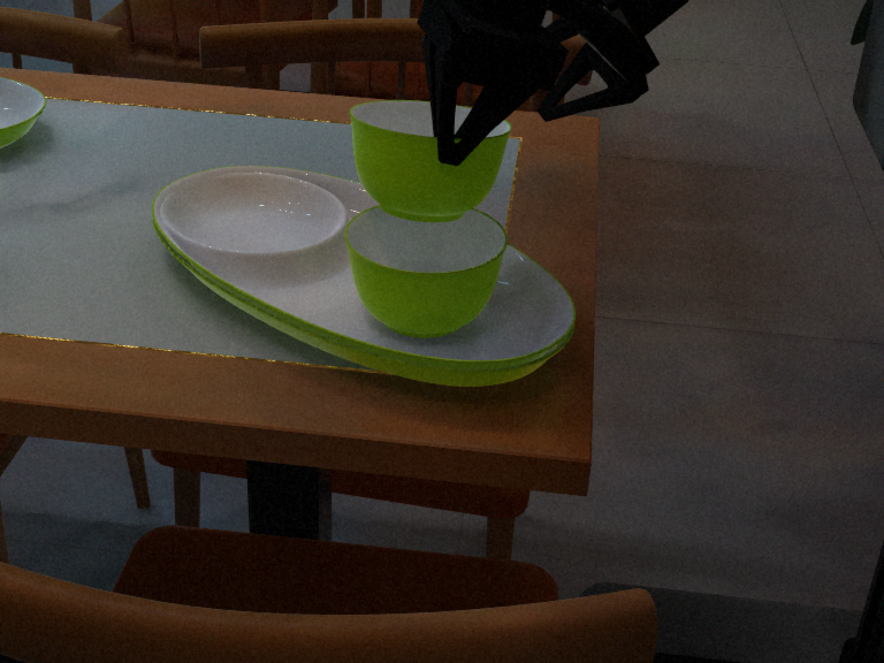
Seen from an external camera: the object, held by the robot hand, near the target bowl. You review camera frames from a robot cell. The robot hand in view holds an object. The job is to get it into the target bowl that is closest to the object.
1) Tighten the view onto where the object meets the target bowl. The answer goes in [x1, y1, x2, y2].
[260, 50, 540, 330]
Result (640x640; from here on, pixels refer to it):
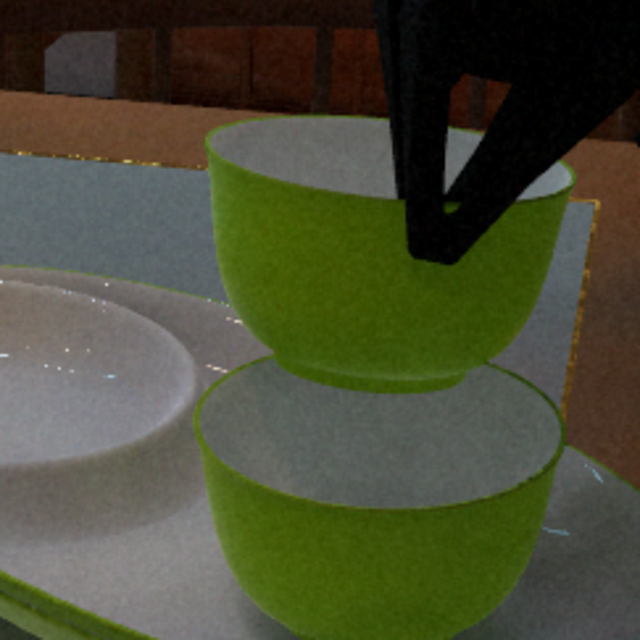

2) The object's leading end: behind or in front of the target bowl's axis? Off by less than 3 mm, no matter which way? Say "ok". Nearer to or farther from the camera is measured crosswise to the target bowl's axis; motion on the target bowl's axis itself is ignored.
behind

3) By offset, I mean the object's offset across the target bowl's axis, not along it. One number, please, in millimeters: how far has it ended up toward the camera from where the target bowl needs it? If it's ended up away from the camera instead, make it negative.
-29 mm

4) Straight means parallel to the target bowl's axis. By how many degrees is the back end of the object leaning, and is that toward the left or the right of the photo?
3°, toward the right.

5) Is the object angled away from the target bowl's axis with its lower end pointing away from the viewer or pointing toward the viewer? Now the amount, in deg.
toward, 9°

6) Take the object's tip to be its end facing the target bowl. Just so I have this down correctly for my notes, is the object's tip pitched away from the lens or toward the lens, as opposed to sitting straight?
Toward

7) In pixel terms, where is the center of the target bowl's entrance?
(380, 422)

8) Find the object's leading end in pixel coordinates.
(370, 364)

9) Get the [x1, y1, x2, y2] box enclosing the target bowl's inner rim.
[199, 346, 559, 507]

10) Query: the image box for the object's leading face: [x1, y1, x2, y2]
[274, 336, 466, 394]

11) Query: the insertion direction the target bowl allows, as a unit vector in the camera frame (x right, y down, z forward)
[-0.04, 0.86, 0.51]

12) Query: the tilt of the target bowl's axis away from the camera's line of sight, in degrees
63°

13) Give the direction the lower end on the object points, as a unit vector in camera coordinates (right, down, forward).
[-0.10, 0.92, 0.37]

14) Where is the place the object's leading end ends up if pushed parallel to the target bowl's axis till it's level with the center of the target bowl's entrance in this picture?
(369, 379)

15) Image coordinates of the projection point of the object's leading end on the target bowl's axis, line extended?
(380, 406)
